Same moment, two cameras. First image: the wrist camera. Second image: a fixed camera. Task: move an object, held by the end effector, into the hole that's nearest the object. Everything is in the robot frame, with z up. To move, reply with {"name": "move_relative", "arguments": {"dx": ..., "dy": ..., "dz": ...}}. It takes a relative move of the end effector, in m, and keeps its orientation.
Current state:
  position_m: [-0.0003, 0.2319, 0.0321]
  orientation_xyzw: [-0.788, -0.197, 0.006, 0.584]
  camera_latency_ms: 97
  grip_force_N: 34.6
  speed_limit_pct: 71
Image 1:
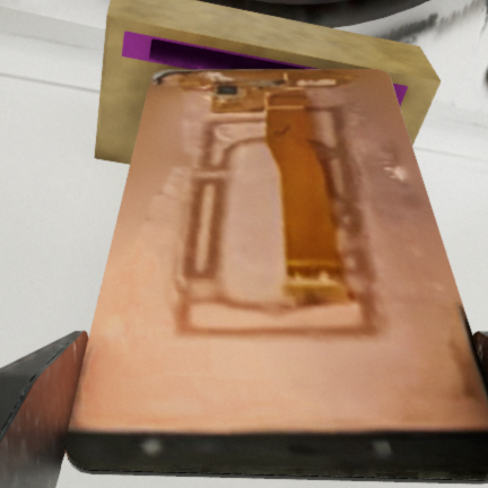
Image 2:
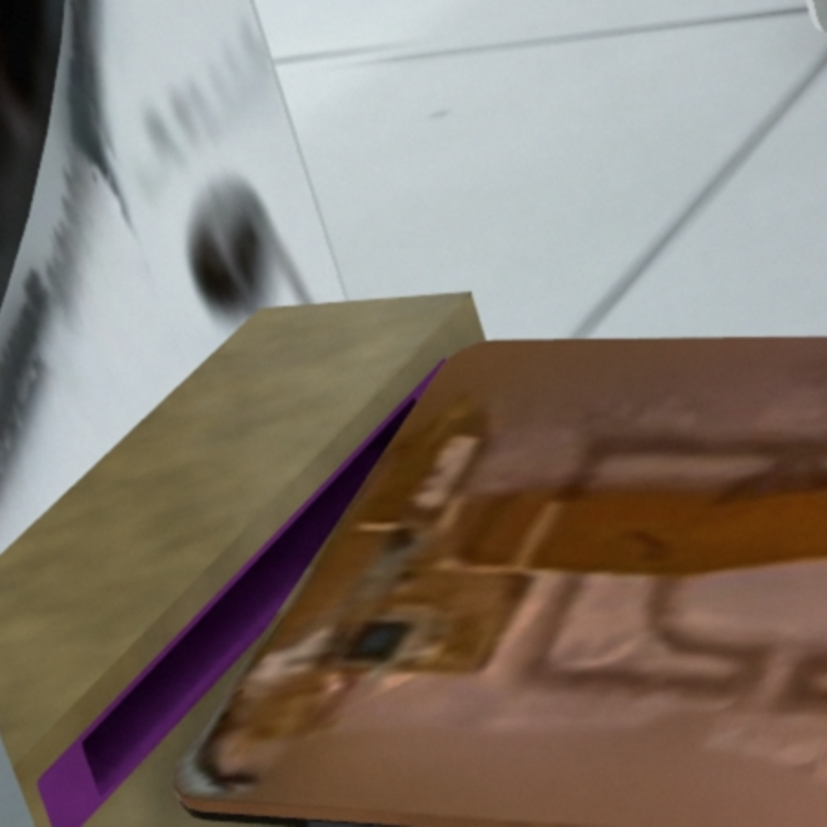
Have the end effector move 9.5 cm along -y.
{"name": "move_relative", "arguments": {"dx": 0.0000, "dy": -0.0950, "dz": 0.0000}}
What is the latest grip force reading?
34.6 N
